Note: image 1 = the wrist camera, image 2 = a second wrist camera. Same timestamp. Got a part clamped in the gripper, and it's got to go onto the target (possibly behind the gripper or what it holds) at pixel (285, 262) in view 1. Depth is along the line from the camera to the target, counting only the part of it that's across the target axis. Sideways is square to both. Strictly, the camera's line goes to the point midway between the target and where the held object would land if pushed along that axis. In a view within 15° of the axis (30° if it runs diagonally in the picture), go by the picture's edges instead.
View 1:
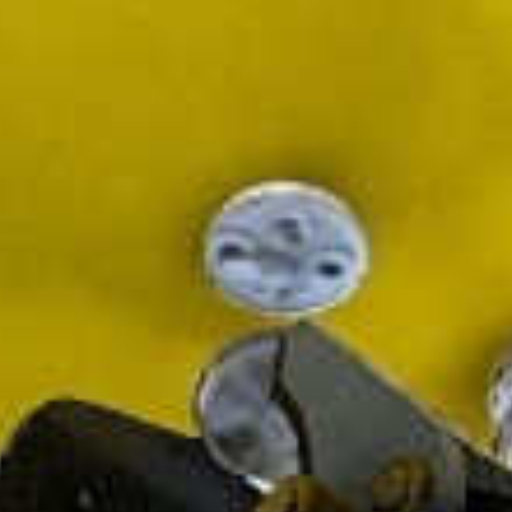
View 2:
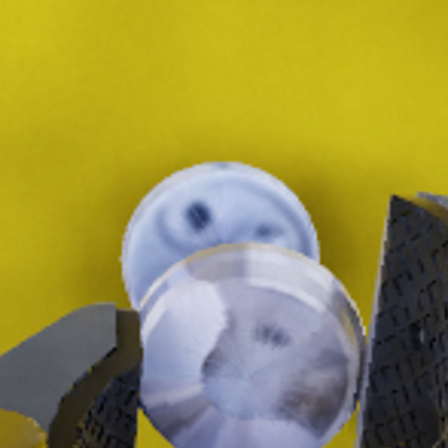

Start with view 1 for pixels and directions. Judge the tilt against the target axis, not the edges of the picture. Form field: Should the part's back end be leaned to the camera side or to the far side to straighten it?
The back end should be leaned 10° to the far side.
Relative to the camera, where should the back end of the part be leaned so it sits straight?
Away from the camera
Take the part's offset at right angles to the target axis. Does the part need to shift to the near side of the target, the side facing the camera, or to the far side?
far
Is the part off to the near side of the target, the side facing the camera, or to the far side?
near
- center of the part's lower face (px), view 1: [284, 395]
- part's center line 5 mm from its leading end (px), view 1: [284, 418]
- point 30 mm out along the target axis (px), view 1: [284, 408]
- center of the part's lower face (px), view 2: [247, 350]
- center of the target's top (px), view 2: [222, 263]
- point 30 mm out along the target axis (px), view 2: [260, 344]
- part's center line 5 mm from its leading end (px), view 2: [247, 371]
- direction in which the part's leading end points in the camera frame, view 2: [0.03, -0.31, 0.95]
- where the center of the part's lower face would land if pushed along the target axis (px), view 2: [212, 271]
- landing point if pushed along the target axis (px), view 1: [285, 255]
